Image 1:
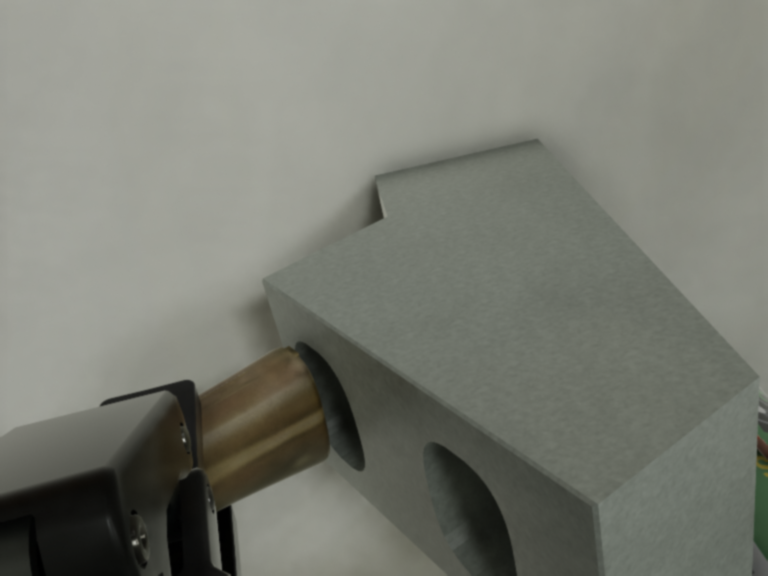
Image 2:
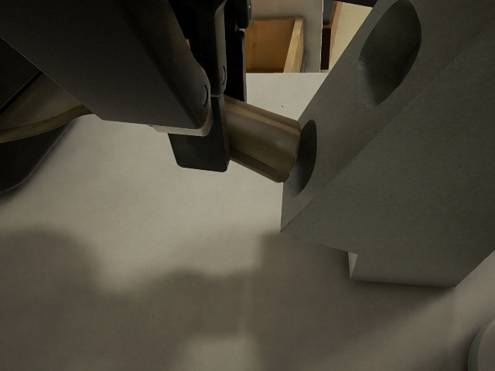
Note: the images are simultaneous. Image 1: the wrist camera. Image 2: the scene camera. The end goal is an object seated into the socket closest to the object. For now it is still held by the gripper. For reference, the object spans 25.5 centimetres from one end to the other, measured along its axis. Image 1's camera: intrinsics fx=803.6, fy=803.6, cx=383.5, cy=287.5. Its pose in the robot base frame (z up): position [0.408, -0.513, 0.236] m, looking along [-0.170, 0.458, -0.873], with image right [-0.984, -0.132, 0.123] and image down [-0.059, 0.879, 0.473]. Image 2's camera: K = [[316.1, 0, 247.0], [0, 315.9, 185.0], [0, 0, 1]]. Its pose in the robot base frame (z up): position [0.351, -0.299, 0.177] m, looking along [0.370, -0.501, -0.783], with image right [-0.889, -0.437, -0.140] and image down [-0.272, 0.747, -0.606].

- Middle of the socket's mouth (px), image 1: [329, 407]
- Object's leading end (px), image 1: [307, 402]
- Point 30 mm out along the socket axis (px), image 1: [226, 469]
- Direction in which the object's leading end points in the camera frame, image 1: [0.80, -0.37, 0.46]
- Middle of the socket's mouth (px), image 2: [301, 157]
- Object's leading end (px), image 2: [291, 153]
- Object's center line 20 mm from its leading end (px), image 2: [251, 136]
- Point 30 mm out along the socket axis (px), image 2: [239, 136]
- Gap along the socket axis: 4.3 mm
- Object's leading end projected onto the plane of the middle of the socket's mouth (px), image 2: [299, 155]
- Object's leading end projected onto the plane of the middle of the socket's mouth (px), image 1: [321, 393]

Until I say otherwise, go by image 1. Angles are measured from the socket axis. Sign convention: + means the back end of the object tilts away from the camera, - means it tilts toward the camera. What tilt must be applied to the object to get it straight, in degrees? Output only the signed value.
+3

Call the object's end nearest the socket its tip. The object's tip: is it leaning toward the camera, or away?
away

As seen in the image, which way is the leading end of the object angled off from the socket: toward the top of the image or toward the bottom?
bottom

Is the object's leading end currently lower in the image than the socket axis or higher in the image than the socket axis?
Higher

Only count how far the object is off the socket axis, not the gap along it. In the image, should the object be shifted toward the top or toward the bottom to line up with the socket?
Toward the bottom
